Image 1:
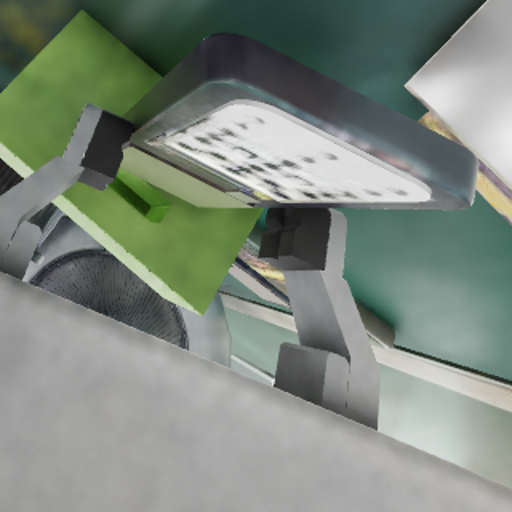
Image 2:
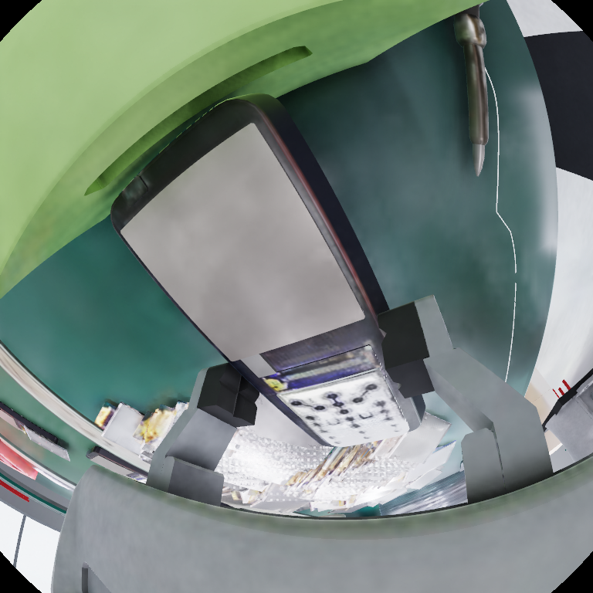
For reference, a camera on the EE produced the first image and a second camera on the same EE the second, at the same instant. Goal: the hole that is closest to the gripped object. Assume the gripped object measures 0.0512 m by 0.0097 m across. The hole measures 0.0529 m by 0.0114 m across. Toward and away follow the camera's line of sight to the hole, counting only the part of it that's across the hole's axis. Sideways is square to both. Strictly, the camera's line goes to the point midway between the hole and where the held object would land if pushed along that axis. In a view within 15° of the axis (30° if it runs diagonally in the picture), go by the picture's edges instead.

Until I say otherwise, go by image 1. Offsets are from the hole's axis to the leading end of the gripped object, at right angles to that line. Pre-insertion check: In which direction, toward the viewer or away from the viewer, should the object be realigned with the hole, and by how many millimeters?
Toward the viewer, 13.4 mm
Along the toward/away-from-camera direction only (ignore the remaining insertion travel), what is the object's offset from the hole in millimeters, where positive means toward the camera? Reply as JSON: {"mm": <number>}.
{"mm": -13.4}
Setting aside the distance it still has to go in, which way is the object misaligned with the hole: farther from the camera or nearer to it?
Farther
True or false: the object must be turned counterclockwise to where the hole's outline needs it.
False
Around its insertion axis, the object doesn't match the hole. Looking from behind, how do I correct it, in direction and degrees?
Clockwise by 13.7°
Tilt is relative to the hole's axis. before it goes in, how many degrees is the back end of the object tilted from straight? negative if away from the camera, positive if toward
+3.9°
